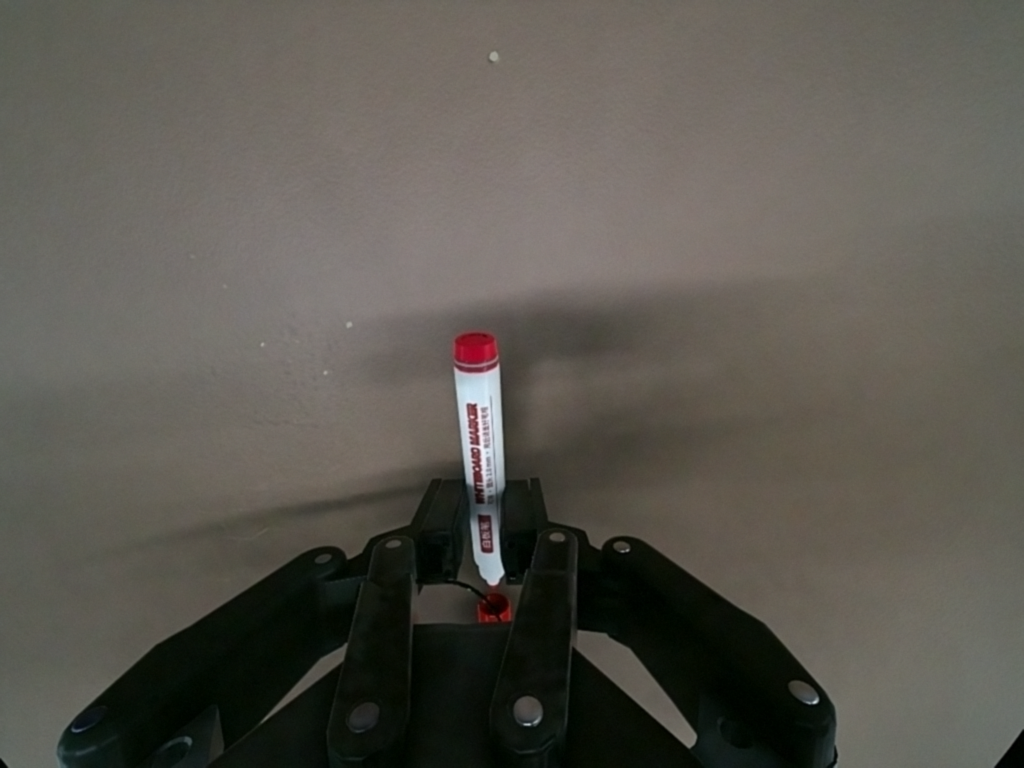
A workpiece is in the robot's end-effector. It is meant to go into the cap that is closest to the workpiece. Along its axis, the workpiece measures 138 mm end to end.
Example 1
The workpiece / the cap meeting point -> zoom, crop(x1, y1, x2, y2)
crop(400, 510, 540, 650)
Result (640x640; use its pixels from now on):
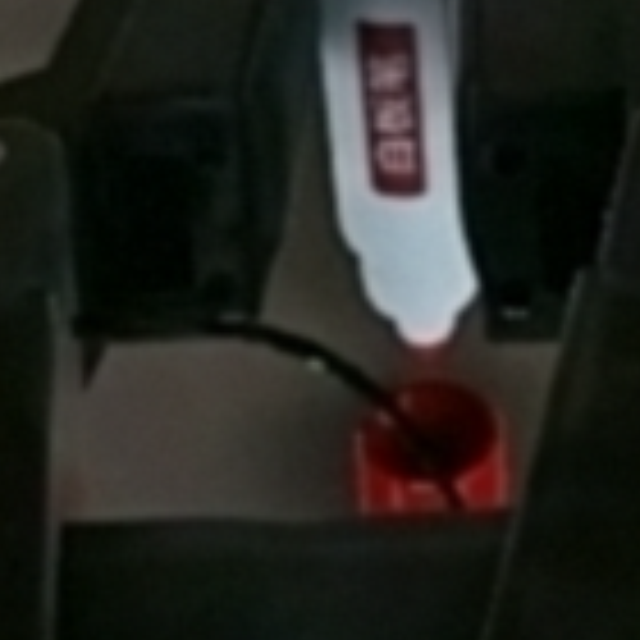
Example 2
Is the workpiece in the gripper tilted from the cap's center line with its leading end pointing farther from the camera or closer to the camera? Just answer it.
Farther
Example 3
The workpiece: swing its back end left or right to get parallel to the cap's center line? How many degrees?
2° right
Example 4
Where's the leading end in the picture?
[428, 351]
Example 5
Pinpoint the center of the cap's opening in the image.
[430, 430]
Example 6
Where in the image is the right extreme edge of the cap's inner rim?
[489, 426]
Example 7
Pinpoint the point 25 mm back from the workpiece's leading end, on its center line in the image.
[416, 202]
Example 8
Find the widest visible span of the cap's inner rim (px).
119
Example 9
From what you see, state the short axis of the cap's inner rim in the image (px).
90
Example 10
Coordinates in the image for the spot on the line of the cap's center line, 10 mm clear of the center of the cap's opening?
[427, 356]
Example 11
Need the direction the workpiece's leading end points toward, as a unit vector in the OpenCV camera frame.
[0.03, 0.88, 0.47]
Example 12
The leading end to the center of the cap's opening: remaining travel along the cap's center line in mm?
11.8 mm
